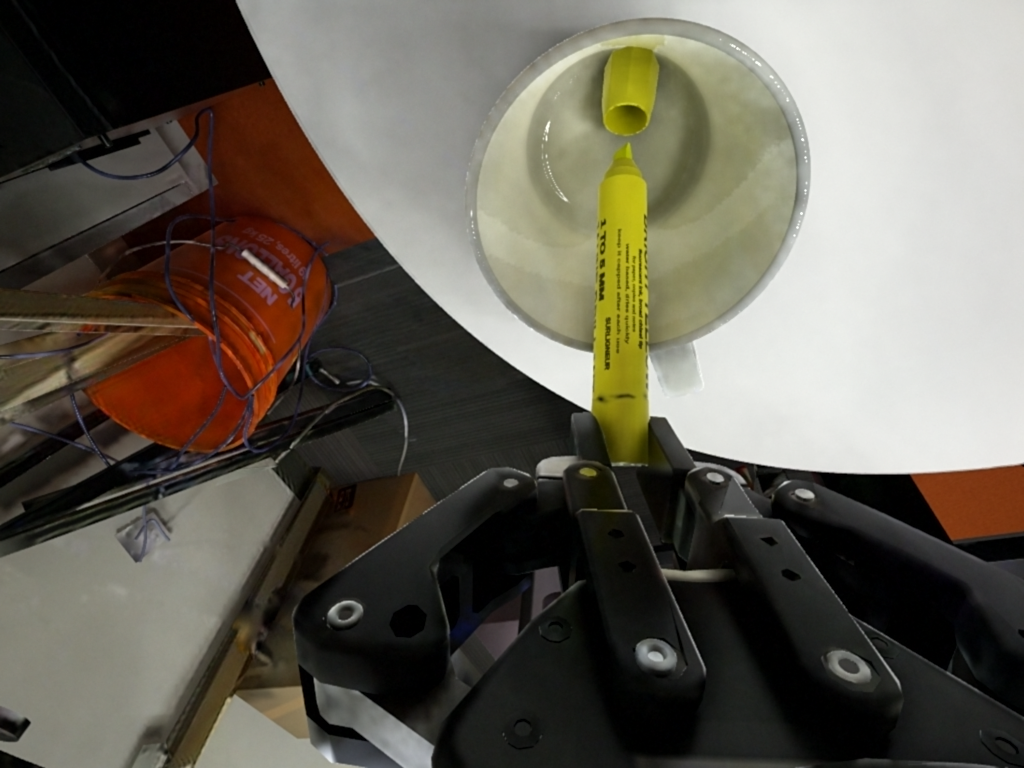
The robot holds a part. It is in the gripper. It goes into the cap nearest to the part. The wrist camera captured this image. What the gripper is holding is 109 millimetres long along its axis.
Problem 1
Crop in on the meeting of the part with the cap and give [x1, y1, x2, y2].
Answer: [560, 60, 730, 230]
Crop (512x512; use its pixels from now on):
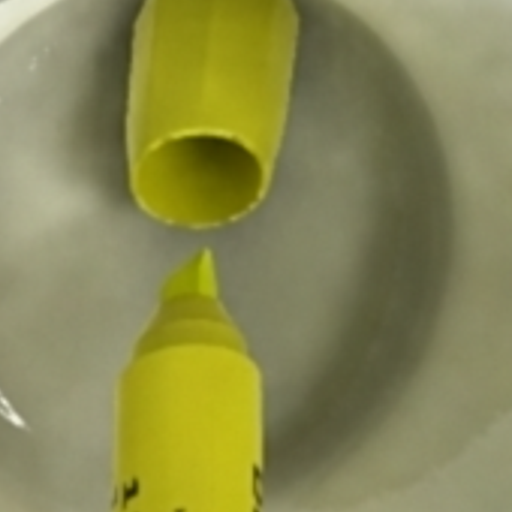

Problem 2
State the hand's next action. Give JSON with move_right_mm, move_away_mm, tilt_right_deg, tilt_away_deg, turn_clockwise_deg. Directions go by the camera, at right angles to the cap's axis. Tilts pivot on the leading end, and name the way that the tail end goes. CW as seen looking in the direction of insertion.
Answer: {"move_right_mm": -0.2, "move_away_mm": 2.0, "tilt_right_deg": -5, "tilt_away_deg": -4, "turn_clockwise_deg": 0}

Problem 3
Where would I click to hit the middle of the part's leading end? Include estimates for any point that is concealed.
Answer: (192, 255)

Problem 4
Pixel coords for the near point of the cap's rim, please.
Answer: (204, 133)

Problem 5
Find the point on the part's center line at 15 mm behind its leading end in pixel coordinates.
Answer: (191, 375)

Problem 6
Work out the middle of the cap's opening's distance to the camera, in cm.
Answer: 21.4 cm

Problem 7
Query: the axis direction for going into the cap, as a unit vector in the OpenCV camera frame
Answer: [0.14, -0.96, 0.24]

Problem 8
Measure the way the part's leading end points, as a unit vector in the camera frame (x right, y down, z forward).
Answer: [0.05, -0.98, 0.18]

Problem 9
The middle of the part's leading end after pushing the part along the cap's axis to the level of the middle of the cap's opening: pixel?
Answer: (202, 168)

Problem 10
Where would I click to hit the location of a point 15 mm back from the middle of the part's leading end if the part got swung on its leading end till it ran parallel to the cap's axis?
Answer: (180, 370)

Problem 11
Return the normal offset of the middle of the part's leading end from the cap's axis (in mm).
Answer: 2
